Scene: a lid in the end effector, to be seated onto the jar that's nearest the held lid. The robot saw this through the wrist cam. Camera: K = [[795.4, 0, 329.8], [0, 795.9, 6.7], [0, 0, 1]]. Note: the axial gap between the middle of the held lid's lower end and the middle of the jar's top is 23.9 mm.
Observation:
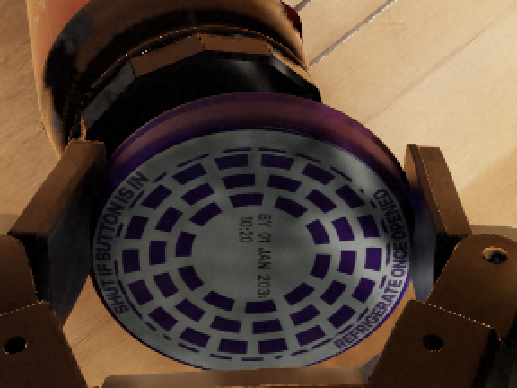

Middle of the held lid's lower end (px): [255, 228]
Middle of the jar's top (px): [211, 163]
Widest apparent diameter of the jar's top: 264 px
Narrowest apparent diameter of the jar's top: 202 px
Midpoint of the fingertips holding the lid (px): [257, 170]
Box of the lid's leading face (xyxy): [90, 91, 415, 344]
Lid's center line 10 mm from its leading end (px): [253, 263]
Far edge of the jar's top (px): [247, 251]
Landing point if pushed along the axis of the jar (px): [226, 161]
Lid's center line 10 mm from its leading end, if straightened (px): [269, 261]
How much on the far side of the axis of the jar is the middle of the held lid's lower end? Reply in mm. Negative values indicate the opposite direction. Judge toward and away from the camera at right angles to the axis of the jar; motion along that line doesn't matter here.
+1.0
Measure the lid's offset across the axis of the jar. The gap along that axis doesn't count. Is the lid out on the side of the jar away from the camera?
Yes
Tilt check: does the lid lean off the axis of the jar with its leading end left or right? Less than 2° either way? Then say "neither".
Right
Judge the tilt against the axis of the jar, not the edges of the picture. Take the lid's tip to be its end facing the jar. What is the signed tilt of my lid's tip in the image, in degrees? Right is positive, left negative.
17°
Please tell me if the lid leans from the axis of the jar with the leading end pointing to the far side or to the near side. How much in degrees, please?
6° to the far side
